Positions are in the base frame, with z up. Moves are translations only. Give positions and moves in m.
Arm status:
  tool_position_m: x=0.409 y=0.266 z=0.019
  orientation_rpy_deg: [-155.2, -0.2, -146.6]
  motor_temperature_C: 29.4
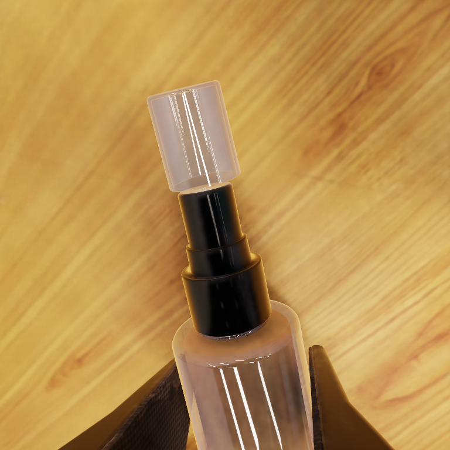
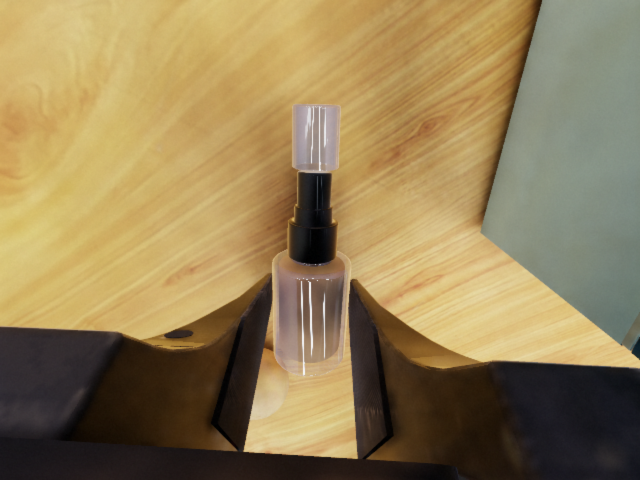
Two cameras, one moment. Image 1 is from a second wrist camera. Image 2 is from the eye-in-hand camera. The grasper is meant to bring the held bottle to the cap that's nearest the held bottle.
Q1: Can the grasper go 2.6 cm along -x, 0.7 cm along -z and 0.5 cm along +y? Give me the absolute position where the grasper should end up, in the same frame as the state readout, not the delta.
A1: x=0.383 y=0.271 z=0.012
